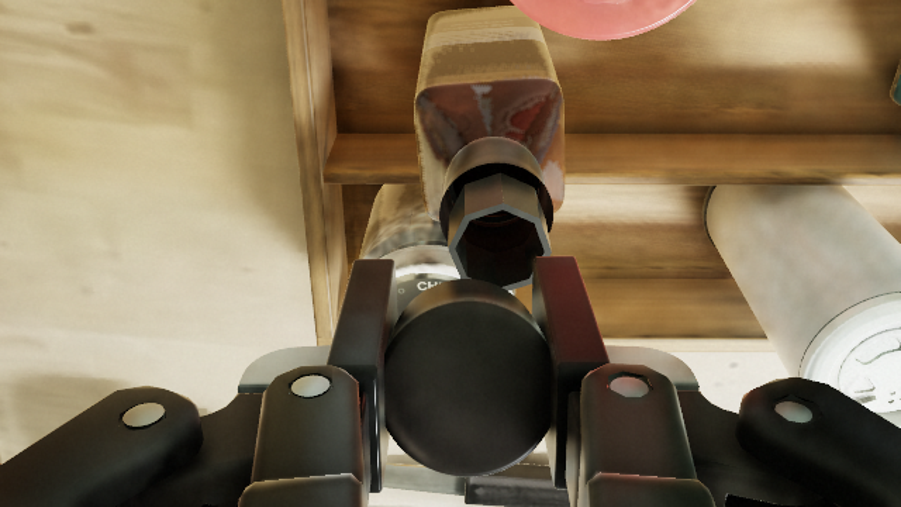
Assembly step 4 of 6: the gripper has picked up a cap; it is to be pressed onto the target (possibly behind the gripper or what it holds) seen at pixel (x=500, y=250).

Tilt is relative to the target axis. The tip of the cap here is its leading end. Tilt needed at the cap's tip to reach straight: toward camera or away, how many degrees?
Toward, 19°

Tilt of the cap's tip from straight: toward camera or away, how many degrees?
Away, 19°

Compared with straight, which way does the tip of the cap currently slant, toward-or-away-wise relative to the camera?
Away from the camera

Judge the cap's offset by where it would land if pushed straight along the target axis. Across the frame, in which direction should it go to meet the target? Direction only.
right
